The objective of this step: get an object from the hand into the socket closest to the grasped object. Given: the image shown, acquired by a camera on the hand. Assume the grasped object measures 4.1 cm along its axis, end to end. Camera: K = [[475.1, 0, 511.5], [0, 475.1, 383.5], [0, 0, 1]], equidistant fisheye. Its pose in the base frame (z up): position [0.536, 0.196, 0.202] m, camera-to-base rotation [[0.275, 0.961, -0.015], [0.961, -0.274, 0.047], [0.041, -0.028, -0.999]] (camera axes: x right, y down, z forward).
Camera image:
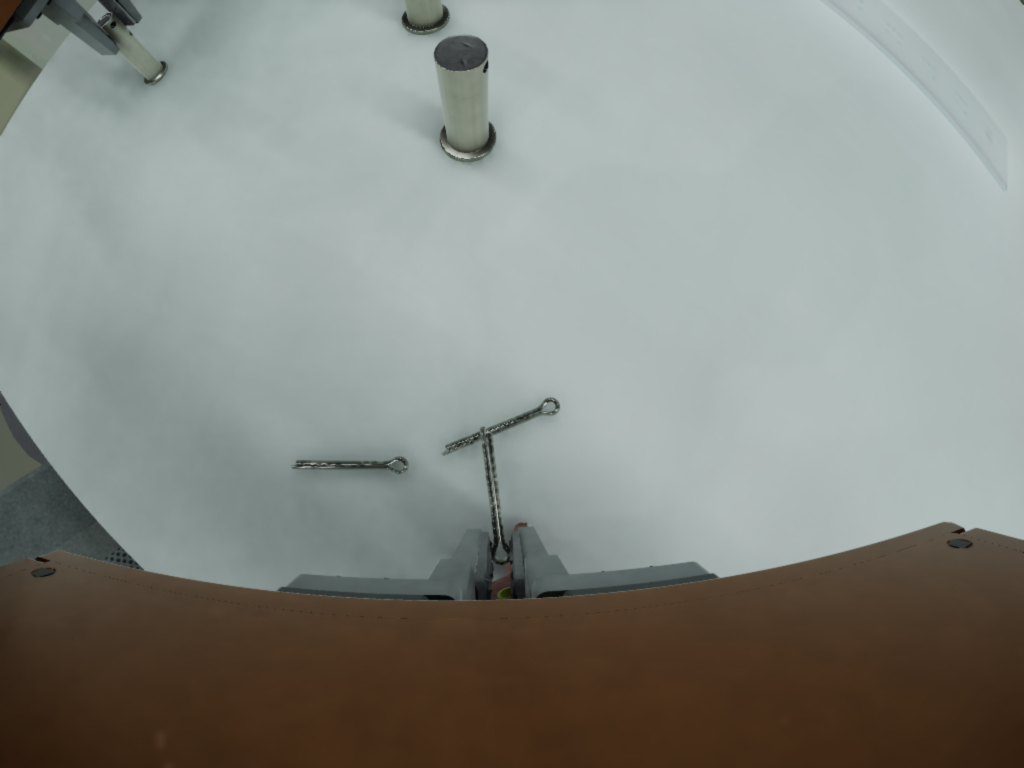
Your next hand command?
Swing the object's tail end 9° left, pivoting on its leading end. Shift the object 1.4 mm right and 2.2 mm towards the camera. Then slide it straight in.
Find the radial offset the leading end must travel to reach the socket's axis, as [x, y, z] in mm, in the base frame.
[0.0, 1.5, 2.1]
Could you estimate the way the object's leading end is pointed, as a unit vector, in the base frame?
[0.99, -0.16, 0.00]
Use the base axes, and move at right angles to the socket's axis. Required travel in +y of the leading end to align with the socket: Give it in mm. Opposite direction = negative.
+1.5
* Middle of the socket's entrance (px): (515, 590)
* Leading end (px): (502, 564)
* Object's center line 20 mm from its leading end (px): (494, 498)
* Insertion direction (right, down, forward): [0.28, 0.96, -0.02]
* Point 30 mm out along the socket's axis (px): (486, 495)
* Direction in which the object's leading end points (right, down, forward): [0.11, 0.99, -0.02]
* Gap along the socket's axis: 8.3 mm
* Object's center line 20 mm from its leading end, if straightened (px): (482, 501)
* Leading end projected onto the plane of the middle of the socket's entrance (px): (510, 589)
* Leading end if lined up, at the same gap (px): (508, 565)
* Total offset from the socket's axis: 2.6 mm
